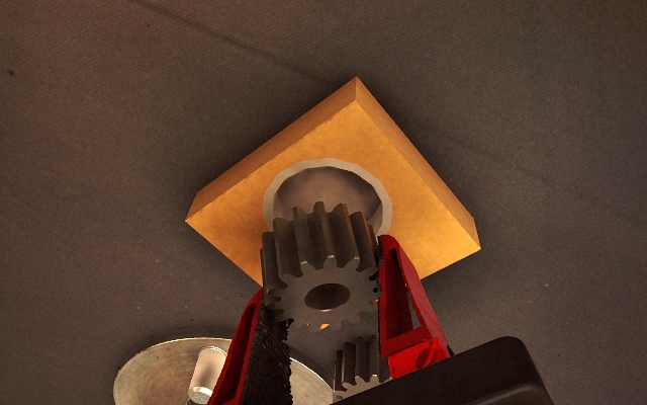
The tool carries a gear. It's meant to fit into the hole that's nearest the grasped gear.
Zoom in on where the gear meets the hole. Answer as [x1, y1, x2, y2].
[220, 90, 440, 310]
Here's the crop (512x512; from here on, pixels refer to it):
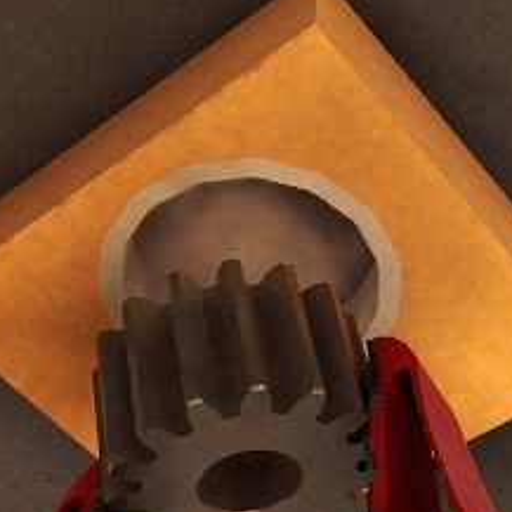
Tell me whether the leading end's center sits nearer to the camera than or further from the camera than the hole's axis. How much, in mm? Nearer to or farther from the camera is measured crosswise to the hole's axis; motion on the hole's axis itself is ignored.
further, 0.8 mm
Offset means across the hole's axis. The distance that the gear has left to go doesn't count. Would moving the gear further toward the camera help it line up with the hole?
Yes
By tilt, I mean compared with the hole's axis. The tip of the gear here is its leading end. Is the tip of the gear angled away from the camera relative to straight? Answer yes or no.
no
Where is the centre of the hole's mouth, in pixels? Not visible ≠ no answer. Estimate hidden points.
(248, 288)
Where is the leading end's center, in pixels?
(225, 354)
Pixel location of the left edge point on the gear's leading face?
(91, 361)
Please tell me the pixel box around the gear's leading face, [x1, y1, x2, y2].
[92, 257, 355, 438]
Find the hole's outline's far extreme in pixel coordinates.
(237, 385)
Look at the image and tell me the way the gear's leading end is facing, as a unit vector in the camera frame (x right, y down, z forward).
[-0.15, -0.69, 0.71]
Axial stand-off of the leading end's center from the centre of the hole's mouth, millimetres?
16.7 mm
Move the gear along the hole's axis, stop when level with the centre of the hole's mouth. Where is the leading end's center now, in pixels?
(233, 290)
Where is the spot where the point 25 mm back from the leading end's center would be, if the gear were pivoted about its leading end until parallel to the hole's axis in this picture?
(211, 467)
